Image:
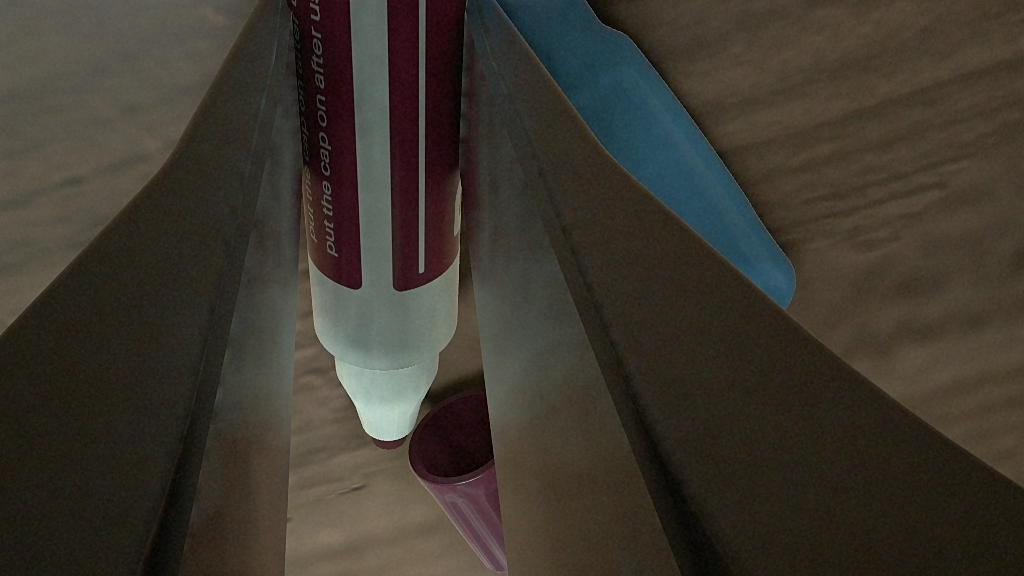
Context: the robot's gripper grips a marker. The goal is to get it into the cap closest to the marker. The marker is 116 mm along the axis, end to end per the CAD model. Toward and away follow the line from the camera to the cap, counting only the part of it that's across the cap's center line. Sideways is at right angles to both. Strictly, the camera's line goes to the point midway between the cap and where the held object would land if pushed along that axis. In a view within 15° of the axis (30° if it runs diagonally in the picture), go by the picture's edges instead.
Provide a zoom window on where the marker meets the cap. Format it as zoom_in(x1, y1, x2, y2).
zoom_in(130, 86, 620, 576)
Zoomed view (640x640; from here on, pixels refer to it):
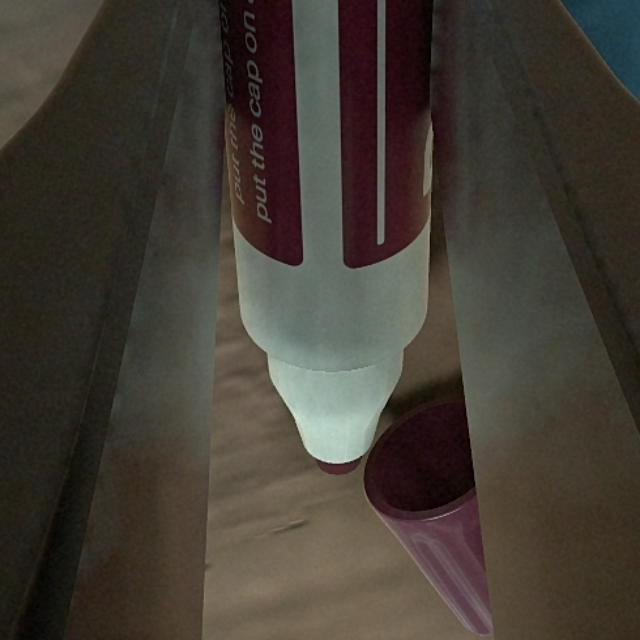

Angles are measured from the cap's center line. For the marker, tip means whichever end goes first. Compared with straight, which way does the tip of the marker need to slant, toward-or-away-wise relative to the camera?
Toward the camera

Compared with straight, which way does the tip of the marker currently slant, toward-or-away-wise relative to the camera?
Away from the camera
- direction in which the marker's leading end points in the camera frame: [-0.06, 0.72, 0.69]

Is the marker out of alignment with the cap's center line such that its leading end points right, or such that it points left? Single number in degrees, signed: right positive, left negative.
-20

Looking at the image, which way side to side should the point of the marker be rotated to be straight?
Right
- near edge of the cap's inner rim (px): x=463, y=495
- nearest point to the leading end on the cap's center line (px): x=424, y=438
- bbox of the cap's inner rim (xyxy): [372, 403, 499, 511]
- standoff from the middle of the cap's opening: 3 mm
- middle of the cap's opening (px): x=435, y=455
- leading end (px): x=338, y=465
